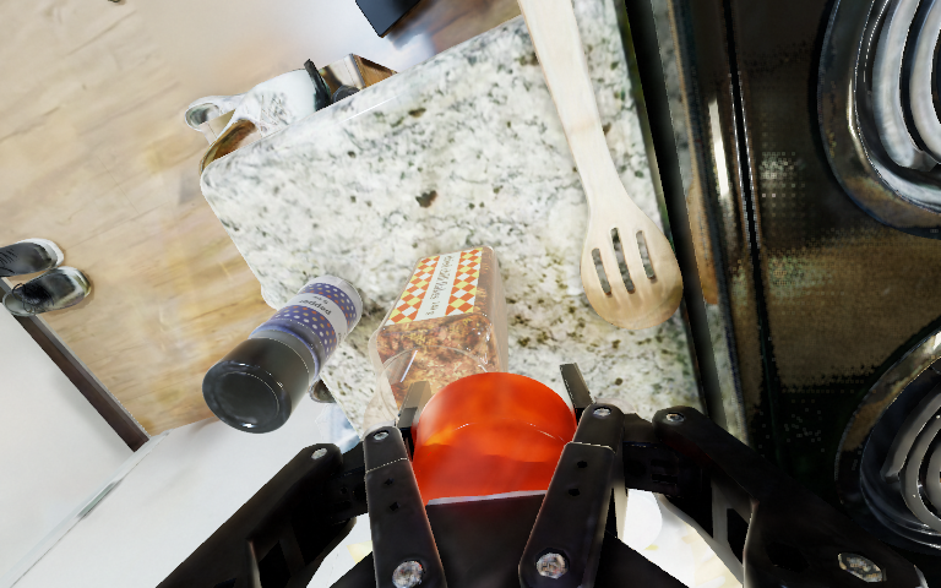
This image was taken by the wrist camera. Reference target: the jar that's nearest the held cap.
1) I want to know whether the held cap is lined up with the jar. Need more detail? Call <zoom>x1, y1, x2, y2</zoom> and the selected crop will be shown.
<zoom>220, 138, 670, 588</zoom>
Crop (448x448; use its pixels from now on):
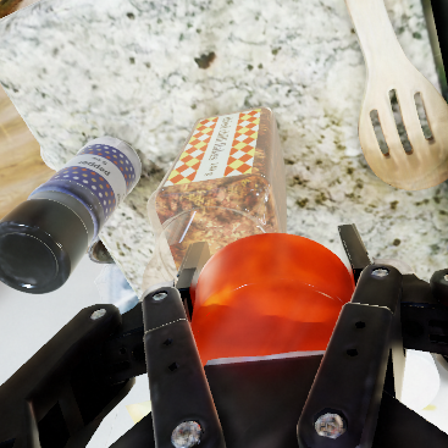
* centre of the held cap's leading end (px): (274, 296)
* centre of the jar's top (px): (207, 295)
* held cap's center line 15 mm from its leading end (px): (275, 329)
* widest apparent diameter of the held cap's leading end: 157 px
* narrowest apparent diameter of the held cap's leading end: 119 px
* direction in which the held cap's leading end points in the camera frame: [0.04, -0.42, 0.91]
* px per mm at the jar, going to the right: 2.6
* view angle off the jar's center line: 45 deg
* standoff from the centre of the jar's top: 3 mm
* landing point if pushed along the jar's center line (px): (274, 289)
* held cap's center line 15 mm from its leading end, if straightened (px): (274, 329)

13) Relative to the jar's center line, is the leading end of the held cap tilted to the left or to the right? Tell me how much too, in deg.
1 deg left

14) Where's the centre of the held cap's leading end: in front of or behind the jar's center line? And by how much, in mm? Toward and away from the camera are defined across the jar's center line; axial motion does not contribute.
6 mm in front

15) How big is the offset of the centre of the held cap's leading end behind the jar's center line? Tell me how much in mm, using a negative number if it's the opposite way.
-6

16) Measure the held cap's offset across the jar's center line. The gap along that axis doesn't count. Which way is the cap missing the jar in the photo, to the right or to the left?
It's missing it to the right.

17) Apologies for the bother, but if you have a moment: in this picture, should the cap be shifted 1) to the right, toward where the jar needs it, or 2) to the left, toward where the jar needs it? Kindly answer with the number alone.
2

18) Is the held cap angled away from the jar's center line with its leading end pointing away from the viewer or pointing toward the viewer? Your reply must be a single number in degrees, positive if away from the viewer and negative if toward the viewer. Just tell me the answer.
0
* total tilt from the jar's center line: 1 deg
